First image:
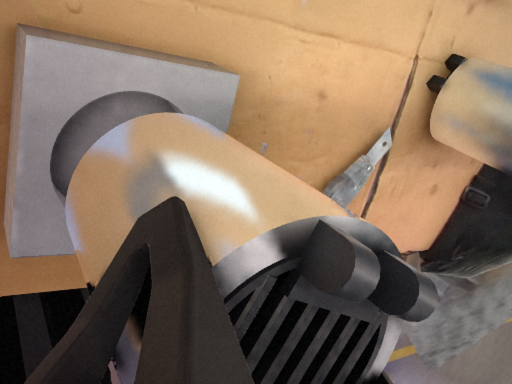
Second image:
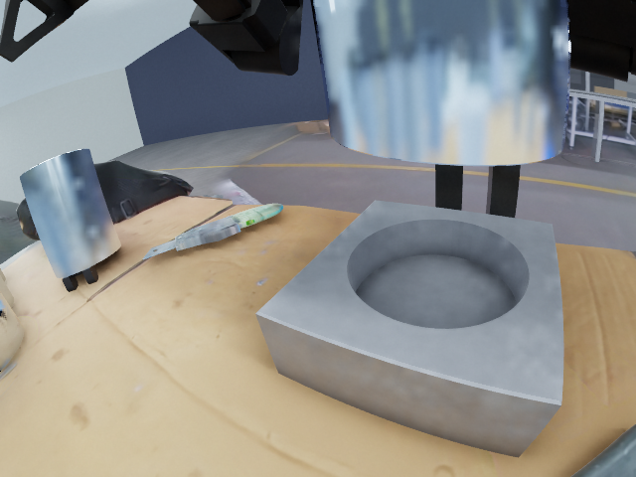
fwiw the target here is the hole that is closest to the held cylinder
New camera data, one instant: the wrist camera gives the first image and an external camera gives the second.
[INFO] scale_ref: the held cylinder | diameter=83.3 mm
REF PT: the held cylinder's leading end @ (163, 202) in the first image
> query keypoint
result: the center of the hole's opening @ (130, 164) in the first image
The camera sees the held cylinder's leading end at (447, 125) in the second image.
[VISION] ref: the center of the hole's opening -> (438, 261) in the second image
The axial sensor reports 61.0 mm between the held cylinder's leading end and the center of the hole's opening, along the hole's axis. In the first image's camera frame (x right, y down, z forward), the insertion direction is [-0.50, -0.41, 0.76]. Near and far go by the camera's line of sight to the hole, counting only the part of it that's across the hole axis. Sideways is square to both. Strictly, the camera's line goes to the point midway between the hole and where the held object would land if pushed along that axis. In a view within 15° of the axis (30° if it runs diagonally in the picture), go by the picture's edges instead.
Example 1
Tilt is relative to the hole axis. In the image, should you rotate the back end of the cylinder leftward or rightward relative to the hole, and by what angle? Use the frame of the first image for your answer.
Rightward, 1.7°

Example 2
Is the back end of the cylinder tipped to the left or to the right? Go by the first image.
left

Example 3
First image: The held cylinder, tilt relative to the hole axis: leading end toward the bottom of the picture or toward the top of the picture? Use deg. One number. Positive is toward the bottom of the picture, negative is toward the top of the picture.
3.6

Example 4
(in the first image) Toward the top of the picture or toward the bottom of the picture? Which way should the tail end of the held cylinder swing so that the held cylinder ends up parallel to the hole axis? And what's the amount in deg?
3.6° down

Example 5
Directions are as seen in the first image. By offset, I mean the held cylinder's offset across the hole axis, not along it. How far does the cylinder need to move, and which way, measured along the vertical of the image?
6.2 mm toward the bottom

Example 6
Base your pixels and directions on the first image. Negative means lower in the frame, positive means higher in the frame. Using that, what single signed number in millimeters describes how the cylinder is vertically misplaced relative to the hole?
+6.2 mm

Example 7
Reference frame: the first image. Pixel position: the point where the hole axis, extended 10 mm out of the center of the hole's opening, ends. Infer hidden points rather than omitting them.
(135, 171)

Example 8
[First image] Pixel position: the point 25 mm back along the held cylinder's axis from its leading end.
(182, 225)

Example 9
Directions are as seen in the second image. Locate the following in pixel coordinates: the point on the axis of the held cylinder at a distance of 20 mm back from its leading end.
(445, 69)

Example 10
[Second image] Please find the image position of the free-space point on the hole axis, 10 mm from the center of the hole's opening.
(440, 241)

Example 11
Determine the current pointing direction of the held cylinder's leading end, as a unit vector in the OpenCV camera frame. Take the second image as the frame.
[0.14, 0.83, 0.53]

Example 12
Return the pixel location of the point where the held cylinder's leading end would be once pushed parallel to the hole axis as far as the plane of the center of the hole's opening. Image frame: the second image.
(444, 269)

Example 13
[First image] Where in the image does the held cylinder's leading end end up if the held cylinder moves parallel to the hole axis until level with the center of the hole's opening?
(125, 155)

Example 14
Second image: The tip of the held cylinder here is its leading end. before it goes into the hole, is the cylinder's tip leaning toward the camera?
no

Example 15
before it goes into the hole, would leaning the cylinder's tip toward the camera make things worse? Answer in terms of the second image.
no
